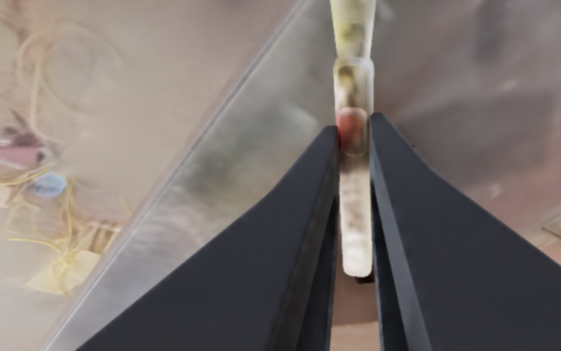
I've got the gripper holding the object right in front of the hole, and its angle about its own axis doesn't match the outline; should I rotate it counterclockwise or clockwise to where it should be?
Rotate it 7.7° counterclockwise.

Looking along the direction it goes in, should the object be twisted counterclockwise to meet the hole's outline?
Yes.

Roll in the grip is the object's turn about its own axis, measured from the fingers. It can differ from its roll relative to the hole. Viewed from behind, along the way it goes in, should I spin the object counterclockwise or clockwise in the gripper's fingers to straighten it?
counterclockwise

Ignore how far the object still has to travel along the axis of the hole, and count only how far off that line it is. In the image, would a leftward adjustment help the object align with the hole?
No

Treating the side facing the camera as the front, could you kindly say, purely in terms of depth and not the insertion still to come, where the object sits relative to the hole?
In front of it

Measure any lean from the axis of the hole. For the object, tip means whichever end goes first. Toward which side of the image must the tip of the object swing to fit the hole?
Right
